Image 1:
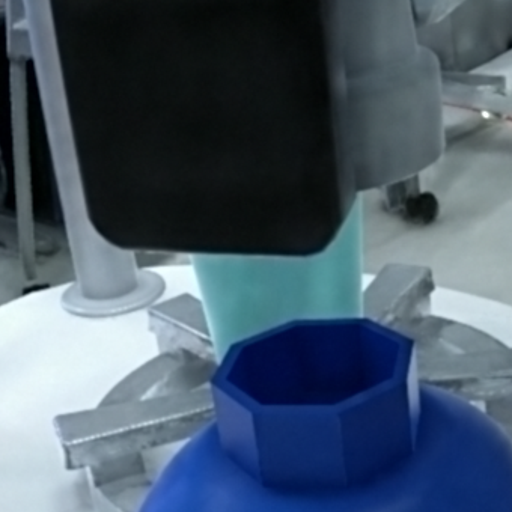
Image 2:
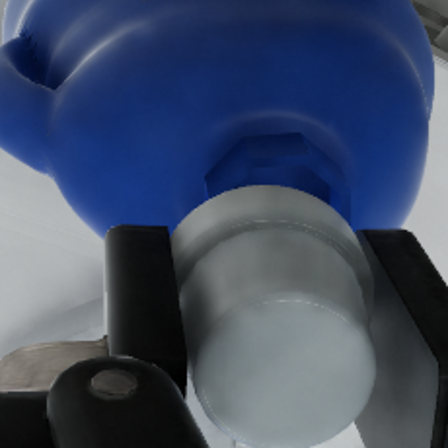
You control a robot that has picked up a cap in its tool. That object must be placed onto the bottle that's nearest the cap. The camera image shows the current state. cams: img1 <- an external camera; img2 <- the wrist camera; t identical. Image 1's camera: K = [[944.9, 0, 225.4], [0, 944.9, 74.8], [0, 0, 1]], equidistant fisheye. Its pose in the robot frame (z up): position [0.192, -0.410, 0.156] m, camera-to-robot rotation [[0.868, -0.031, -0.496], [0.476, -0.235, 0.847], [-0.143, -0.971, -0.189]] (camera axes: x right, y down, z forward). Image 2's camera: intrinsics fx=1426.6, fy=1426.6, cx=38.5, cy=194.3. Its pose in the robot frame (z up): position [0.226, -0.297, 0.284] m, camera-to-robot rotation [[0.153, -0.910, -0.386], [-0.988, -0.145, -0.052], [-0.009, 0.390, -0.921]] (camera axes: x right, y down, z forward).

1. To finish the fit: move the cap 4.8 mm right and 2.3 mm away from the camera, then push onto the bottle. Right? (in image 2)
Yes. It's already straight, so go ahead.
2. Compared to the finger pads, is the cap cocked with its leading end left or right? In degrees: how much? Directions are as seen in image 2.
right, 2.1°
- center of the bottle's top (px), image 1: (313, 361)
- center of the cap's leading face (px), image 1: (310, 159)
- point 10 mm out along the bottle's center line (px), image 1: (301, 266)
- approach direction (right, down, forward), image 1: [0.14, 0.97, 0.19]
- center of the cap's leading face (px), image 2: (259, 280)
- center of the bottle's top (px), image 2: (281, 221)
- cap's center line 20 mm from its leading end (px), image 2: (280, 359)
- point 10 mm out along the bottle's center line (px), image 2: (293, 253)
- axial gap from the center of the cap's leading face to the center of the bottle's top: 18.5 mm
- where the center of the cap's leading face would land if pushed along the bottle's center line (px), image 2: (241, 218)
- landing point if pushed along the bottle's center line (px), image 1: (332, 335)
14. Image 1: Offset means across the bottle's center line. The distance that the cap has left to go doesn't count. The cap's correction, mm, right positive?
-2.1 mm
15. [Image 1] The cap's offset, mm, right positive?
2.1 mm
